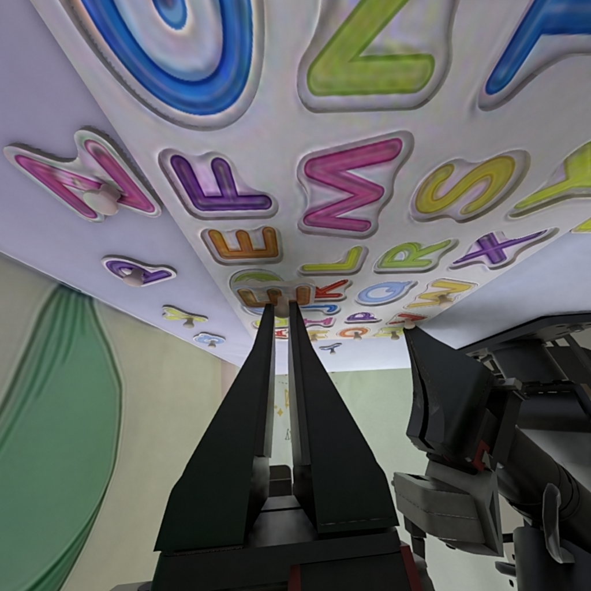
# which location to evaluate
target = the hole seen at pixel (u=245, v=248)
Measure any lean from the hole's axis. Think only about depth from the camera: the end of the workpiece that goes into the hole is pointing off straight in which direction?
Toward the camera

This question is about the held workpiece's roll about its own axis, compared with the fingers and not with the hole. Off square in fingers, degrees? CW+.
-7°

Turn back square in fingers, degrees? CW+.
+7°

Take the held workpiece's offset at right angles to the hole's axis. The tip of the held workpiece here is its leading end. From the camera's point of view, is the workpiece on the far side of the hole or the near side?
The far side

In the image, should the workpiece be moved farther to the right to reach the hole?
No

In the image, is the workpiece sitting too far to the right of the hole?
Yes

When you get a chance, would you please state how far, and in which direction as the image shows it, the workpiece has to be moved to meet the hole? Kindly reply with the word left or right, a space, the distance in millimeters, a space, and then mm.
left 20.0 mm
